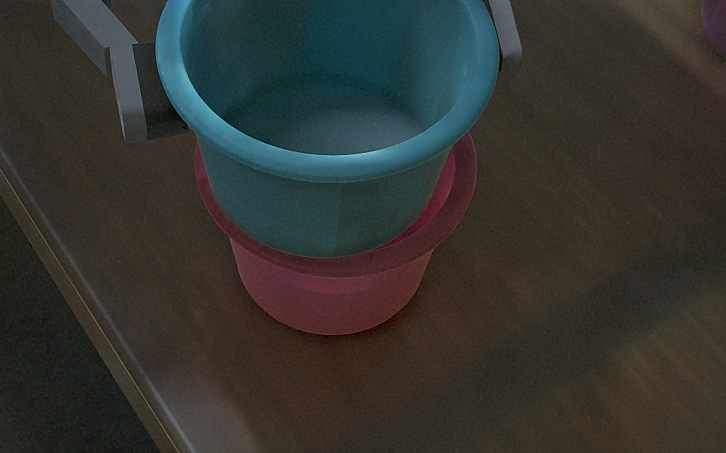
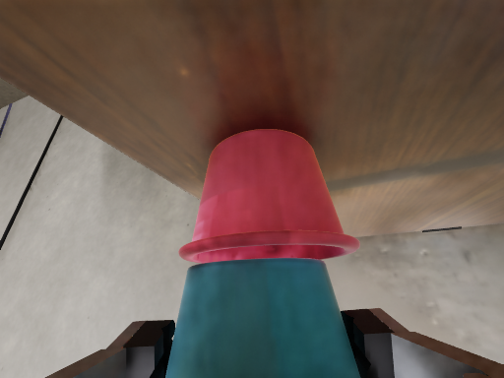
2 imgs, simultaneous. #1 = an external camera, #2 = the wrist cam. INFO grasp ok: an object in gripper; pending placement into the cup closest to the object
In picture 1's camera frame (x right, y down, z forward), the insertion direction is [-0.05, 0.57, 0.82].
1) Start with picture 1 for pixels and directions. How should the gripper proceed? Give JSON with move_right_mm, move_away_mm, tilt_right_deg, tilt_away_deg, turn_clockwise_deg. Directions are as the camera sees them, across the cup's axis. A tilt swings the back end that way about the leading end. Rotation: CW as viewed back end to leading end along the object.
{"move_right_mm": 3.4, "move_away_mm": 5.4, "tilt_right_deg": 0, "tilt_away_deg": 0, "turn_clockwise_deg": 0}
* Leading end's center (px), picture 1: [322, 164]
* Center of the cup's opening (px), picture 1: [336, 153]
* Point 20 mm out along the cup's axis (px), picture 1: [339, 102]
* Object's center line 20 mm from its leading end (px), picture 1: [325, 113]
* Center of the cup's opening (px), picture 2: [267, 257]
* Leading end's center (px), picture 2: [256, 264]
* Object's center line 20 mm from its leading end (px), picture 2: [258, 319]
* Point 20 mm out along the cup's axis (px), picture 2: [271, 313]
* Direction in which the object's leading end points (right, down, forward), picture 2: [-0.04, -0.91, 0.41]
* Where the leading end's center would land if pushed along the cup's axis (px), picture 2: [256, 259]
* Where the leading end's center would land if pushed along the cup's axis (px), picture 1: [322, 170]

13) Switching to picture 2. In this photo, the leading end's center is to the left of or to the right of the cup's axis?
Left
